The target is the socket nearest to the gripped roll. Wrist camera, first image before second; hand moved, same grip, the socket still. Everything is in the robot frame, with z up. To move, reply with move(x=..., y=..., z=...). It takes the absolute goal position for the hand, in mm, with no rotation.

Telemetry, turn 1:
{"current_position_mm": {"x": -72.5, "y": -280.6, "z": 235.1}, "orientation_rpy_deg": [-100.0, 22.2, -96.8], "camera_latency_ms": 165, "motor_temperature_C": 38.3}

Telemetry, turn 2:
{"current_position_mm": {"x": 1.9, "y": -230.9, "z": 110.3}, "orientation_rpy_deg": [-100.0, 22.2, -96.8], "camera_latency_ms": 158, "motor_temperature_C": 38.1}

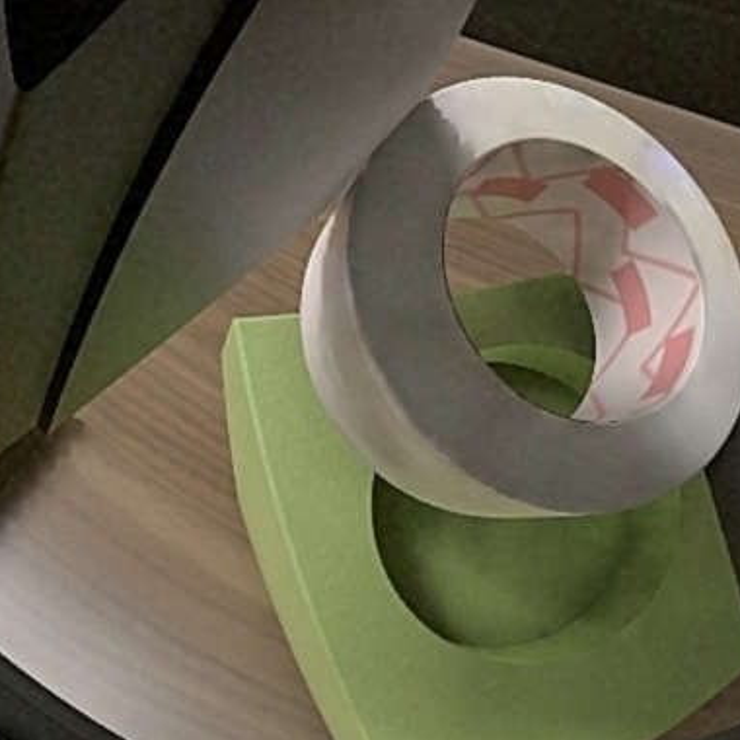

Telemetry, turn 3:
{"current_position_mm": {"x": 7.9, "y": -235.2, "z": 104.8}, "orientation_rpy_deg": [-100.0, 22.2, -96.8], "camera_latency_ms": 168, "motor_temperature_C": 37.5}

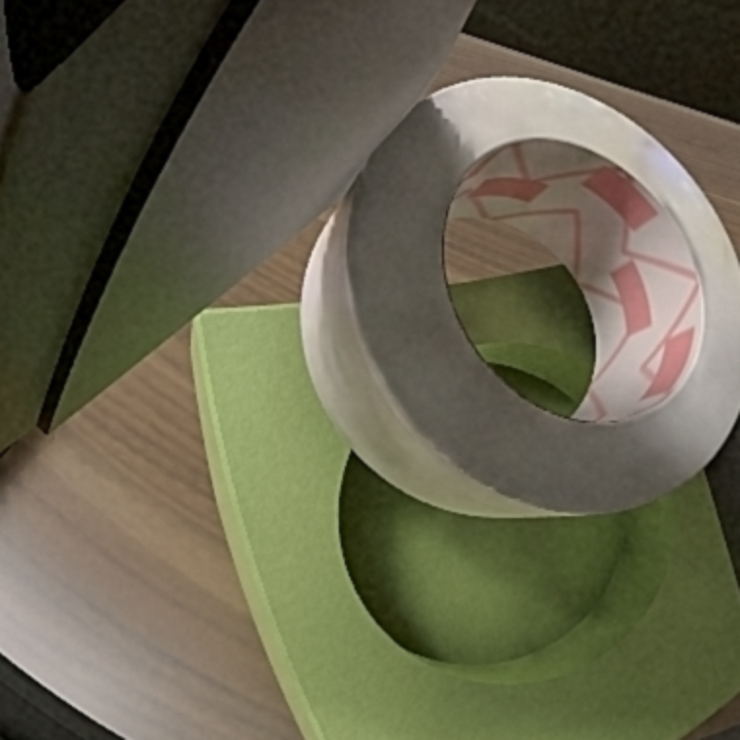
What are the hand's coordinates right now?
{"x": 7.9, "y": -235.2, "z": 104.8}
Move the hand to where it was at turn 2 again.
move(x=1.9, y=-230.9, z=110.3)
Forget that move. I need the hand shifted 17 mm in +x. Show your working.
Now at {"x": 7.9, "y": -235.2, "z": 104.8}
Move by {"x": 17.0, "y": 0.0, "z": 0.0}
x: 7.9 + 17.0 = 24.9
y: -235.2 + 0.0 = -235.2
z: 104.8 + 0.0 = 104.8
Answer: move(x=24.9, y=-235.2, z=104.8)
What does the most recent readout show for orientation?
[-100.0, 22.2, -96.8]
